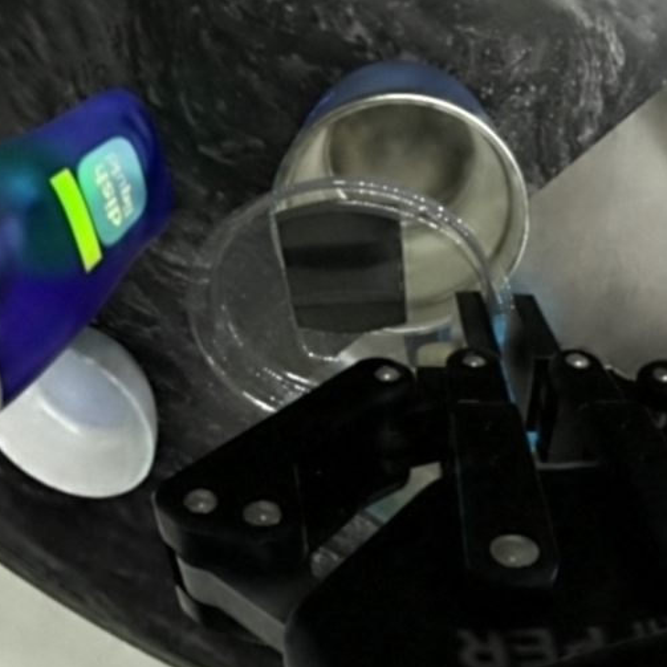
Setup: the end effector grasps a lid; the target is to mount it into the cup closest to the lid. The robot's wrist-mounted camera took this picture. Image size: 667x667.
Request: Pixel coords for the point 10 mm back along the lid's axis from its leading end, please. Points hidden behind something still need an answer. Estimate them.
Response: (349, 318)
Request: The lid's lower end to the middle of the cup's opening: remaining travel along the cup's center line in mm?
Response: 36.4 mm
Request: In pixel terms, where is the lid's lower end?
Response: (351, 295)
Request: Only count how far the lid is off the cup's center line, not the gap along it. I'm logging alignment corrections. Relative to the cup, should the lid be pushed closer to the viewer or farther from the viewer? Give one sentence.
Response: It should be pushed closer to the viewer.
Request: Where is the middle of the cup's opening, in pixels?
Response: (400, 224)
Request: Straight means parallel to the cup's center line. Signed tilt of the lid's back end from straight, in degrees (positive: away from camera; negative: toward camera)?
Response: +10°
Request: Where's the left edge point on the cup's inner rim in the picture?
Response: (277, 218)
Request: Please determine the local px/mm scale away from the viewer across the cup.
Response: 2.8
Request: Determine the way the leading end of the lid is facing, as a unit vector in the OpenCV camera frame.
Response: [0.03, -0.62, 0.79]
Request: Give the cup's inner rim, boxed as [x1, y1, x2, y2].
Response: [278, 102, 522, 329]
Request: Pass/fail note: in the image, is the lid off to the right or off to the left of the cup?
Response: Off to the left
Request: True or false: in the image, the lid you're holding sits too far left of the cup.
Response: True
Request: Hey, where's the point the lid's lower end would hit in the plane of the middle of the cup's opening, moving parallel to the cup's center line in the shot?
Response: (357, 245)
